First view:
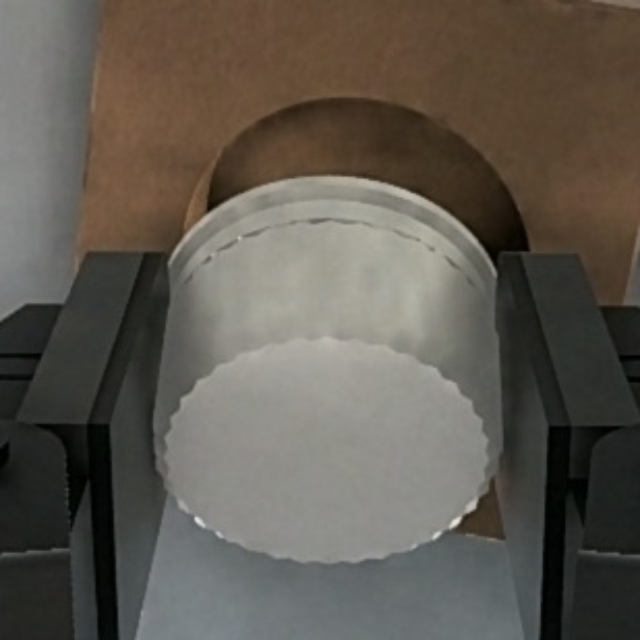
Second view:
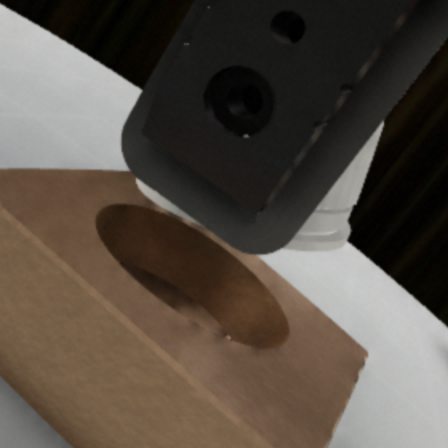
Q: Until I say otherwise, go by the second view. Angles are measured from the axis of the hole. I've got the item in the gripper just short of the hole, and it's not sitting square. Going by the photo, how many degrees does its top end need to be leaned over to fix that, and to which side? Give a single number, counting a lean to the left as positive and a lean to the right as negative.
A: -18°
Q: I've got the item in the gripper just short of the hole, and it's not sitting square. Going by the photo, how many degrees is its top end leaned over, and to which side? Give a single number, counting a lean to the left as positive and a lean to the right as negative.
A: 18°
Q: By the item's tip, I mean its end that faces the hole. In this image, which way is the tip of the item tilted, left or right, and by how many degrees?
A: Right, 18 degrees
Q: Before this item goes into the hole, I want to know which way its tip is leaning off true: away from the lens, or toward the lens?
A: Away from the lens
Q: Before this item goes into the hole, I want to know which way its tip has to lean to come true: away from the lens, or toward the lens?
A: Toward the lens
